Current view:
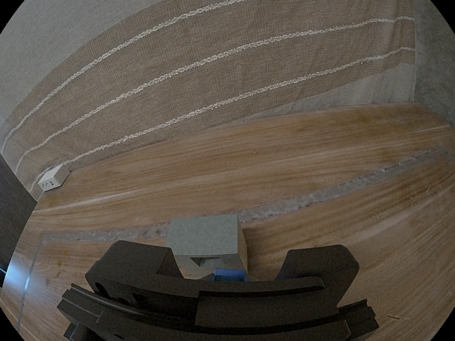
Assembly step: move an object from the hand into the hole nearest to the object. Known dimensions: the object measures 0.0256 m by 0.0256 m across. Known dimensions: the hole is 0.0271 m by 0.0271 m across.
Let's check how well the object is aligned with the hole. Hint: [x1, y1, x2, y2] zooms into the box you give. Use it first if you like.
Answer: [150, 190, 280, 320]
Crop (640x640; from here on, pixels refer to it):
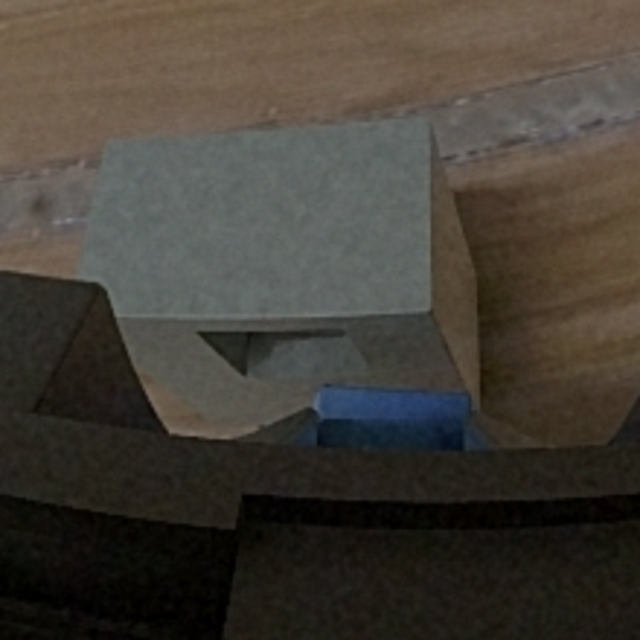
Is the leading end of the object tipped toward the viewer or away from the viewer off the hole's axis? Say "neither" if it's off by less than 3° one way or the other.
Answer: neither
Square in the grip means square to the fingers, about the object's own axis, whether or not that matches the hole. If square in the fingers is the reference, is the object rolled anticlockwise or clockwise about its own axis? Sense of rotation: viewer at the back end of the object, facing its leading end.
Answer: Clockwise
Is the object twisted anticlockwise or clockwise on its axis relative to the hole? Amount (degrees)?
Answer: Clockwise, 20°
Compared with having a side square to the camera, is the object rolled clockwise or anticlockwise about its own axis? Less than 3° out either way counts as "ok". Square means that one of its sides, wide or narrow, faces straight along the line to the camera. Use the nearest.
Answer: Clockwise
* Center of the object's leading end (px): [385, 405]
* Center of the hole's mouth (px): [289, 355]
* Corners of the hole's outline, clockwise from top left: [193, 330], [343, 328], [376, 375], [243, 377]
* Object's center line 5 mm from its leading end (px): [384, 431]
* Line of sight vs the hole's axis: 72°
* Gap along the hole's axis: 0.0093 m
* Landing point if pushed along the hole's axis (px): [386, 359]
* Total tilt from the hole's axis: 2°
